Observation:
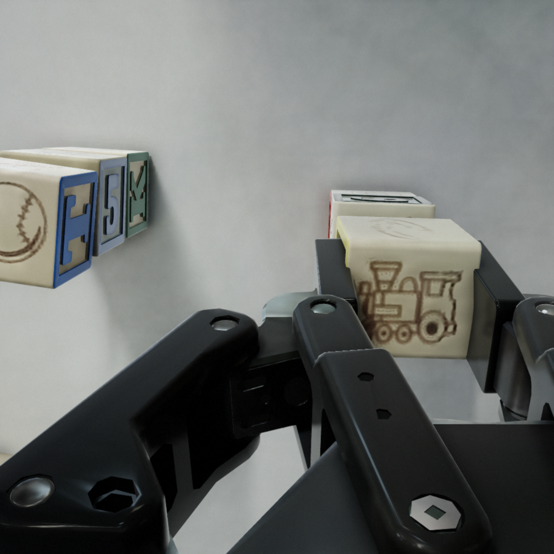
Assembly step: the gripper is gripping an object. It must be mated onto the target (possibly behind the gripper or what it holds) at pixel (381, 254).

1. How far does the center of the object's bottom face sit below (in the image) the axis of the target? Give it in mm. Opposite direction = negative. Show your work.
Leading end at (389, 268), target at (381, 254)
Gap along the axis ≈ 20.2 mm
Pushed straight on, it lands at (382, 255)
Its miss has a component of 0.8 px toward the bottom of the picture
Scale that way ≈ 3.32 px/mm
Offset = 0.8 / 3.32 = 0.2 mm
Answer: 0.2
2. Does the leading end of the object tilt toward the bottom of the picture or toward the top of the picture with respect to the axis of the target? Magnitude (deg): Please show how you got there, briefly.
Leading end at (389, 268)
20 mm back along its center line: (403, 290)
If it were straight, that would be at (398, 284)
The difference has a component of 6.5 px toward the bottom of the picture
At about 4.09 px/mm, that's 6.5 / 4.09 = 1.6 mm
Its rear end leans asin(1.6 / 20) = 5° that way, so its leading end points toward the top of the picture
Answer: Up, 5 degrees
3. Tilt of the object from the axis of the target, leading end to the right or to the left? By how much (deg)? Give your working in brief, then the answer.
Leading end at (389, 268)
20 mm back along its center line: (403, 290)
If it were straight, that would be at (398, 284)
The difference has a component of 5.2 px to the right
At about 4.23 px/mm, that's 5.2 / 4.23 = 1.2 mm
Its rear end leans asin(1.2 / 20) = 3° that way, so its leading end points to the left
Answer: Left, 3 degrees
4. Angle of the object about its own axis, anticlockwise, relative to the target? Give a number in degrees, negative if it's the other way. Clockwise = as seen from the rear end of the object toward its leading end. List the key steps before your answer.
Across its leading end, its midline runs from (333, 266) to (445, 269)
Matched to the target, that would run from (333, 266) to (445, 269)
So it's rolled about 0°
Answer: 0
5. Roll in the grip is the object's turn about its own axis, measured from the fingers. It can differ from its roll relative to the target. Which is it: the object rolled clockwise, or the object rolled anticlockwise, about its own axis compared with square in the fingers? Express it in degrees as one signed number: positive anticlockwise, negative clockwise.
-2
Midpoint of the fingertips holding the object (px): (394, 276)
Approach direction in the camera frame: [0.06, -0.21, 0.98]
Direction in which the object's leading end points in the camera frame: [0.00, -0.28, 0.96]
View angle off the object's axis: 18 degrees
